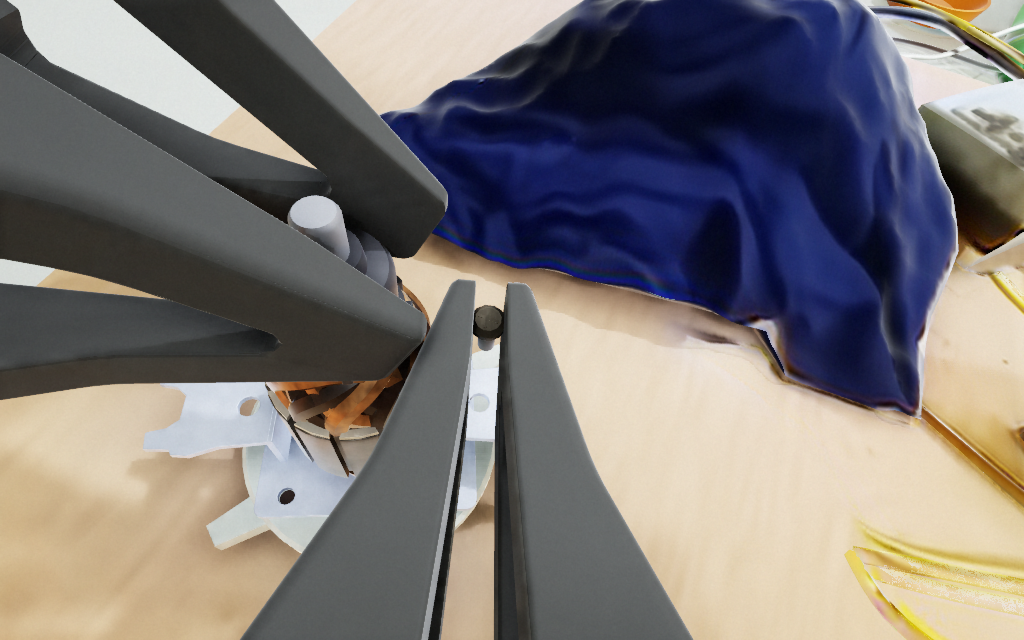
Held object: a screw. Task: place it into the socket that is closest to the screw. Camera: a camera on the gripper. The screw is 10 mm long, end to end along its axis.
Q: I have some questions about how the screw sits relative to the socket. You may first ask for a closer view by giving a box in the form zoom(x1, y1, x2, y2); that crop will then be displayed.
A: zoom(350, 240, 560, 450)
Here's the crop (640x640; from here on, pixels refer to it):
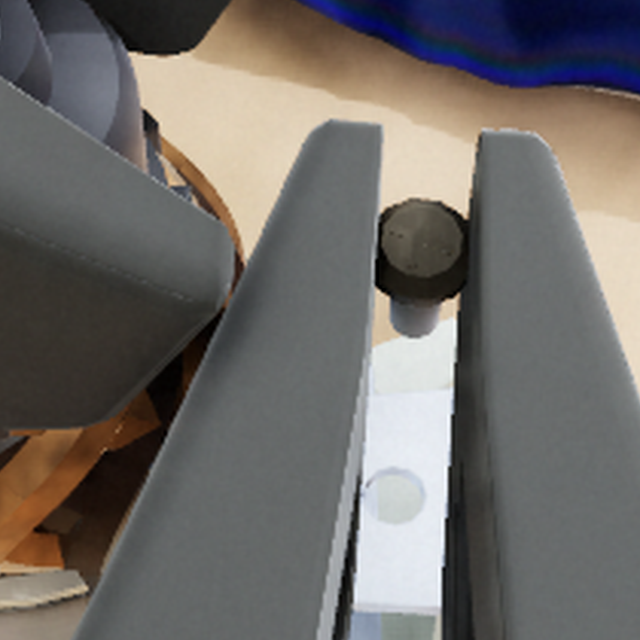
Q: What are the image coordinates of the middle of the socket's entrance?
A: (394, 495)
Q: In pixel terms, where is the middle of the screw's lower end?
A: (414, 318)
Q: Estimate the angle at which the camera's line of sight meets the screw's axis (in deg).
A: 23°
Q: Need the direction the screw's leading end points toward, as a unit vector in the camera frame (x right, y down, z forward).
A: [-0.08, 0.43, 0.90]
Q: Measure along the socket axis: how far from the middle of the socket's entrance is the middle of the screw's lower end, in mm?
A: 27.3 mm
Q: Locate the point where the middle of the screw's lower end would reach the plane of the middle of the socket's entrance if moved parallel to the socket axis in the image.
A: (385, 517)
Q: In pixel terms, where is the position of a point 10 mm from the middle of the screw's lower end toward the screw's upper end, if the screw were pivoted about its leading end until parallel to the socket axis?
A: (428, 217)
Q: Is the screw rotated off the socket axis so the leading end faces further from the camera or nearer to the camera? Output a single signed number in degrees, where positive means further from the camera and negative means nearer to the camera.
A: 7
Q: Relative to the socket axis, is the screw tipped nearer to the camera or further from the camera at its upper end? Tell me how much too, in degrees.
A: nearer, 7°
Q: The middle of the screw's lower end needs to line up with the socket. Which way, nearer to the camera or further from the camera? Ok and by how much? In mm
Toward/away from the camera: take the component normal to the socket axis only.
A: further, 1.7 mm
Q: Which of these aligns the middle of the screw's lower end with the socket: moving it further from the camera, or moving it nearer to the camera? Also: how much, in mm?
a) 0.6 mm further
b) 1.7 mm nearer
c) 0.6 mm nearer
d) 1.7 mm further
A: d
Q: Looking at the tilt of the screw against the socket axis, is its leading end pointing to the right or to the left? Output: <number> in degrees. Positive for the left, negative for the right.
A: -1
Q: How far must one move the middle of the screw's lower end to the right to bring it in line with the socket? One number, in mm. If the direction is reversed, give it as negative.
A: 0.4
